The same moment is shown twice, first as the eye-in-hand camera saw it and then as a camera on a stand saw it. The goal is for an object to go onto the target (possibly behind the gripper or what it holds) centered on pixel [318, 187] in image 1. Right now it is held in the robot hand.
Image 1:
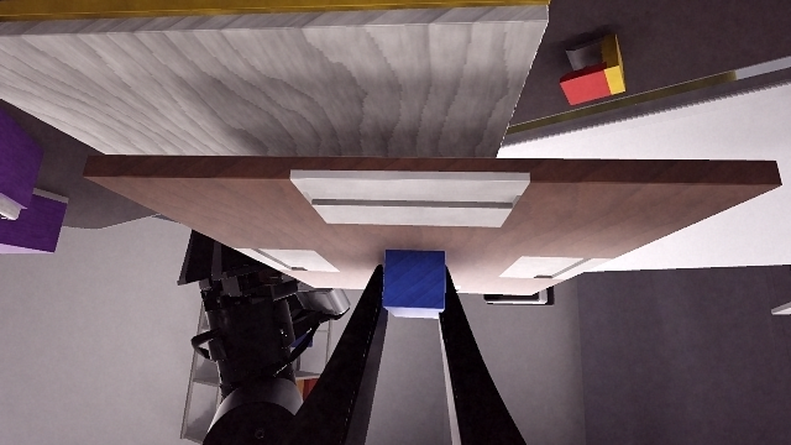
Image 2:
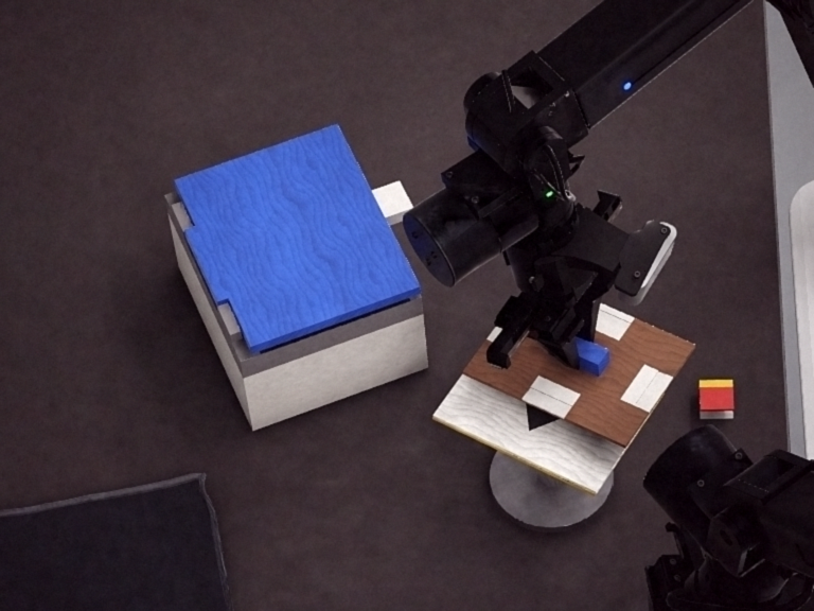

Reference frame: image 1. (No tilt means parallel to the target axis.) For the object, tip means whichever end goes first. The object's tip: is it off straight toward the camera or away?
Away, by 2°.
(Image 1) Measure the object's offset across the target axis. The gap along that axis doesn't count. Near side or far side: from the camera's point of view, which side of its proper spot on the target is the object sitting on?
Far side
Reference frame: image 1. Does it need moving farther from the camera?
No.
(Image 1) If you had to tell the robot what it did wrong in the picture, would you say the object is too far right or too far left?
I'd say it's too far right.
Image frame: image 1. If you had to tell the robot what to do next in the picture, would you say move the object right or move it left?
I'd say move it left.
